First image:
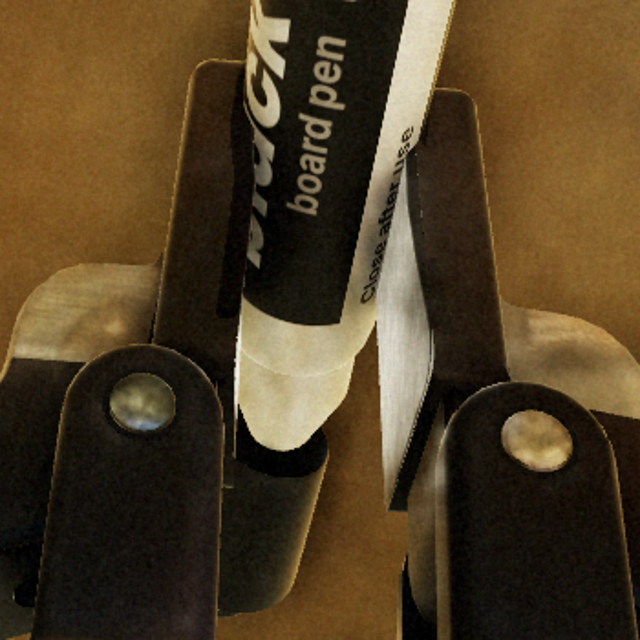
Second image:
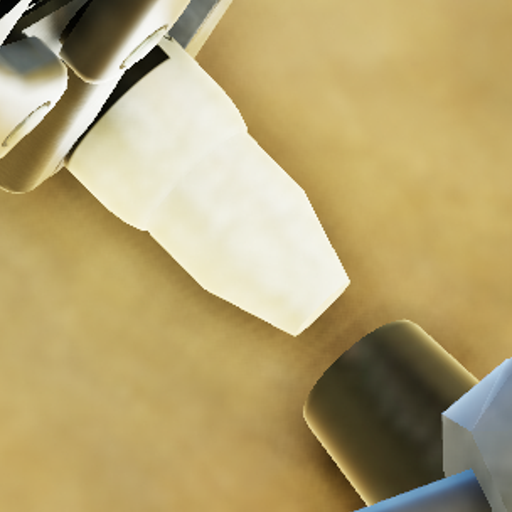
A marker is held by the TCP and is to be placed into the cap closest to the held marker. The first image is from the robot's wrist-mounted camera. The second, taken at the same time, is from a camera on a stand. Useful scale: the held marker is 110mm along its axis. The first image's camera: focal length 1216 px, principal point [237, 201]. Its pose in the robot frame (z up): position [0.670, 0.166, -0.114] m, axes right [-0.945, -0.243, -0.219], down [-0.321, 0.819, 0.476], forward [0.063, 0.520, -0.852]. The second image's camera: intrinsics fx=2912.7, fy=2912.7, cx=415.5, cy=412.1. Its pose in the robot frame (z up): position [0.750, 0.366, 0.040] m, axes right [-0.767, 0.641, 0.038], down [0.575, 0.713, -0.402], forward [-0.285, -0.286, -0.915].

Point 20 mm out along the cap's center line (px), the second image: [240, 239]
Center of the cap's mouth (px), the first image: [272, 437]
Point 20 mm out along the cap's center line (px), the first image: [315, 318]
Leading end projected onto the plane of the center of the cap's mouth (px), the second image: [362, 353]

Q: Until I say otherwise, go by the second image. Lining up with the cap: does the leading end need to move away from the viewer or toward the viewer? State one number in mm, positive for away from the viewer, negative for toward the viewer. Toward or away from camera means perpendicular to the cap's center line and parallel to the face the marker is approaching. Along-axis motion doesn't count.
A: 4.4

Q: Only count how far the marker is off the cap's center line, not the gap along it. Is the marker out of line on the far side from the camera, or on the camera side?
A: On the camera side, 4.4 mm.
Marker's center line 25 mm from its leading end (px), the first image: [303, 287]

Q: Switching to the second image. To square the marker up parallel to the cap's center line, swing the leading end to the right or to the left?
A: Left

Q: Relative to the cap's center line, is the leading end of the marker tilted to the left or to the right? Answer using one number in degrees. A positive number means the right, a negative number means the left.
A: 2

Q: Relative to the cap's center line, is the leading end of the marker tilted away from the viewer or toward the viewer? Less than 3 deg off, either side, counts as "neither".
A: Away

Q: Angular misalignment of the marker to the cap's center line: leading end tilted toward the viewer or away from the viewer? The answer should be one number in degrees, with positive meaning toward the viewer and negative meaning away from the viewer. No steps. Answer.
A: -15
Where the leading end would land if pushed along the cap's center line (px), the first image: [266, 460]
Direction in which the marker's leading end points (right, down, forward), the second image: [0.70, 0.71, -0.04]
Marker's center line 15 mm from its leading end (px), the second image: [220, 205]
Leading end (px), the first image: [280, 423]

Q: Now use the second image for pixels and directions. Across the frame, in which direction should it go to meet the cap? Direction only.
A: left

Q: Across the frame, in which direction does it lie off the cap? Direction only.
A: right
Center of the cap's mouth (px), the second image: [360, 372]
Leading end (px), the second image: [321, 308]
